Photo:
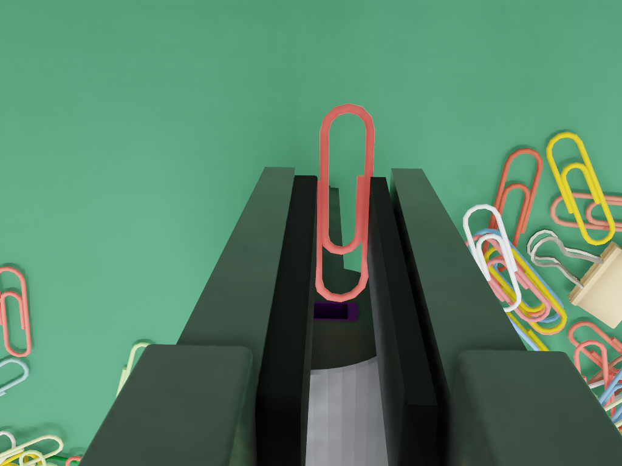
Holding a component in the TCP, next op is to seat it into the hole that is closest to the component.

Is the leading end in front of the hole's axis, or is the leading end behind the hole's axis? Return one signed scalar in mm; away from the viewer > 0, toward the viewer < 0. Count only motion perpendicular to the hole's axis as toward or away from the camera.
-3

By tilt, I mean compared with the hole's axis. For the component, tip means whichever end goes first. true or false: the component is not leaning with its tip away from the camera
true

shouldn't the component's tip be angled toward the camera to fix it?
no

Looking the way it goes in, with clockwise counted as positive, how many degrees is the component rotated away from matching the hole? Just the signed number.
-15

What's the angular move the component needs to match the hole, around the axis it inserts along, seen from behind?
15 degrees clockwise

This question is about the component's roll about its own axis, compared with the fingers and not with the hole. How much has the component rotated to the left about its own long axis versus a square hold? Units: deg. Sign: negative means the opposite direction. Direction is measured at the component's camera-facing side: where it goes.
-14
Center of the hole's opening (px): (312, 310)
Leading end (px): (341, 302)
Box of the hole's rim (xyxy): [272, 302, 350, 319]
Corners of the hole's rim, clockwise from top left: (275, 302), (350, 303), (350, 319), (272, 317)
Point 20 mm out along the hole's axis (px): (310, 183)
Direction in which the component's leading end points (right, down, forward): [0.00, 0.95, 0.32]
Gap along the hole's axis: 3 mm
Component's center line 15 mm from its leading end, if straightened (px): (342, 203)
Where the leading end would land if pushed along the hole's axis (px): (340, 322)
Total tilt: 6°
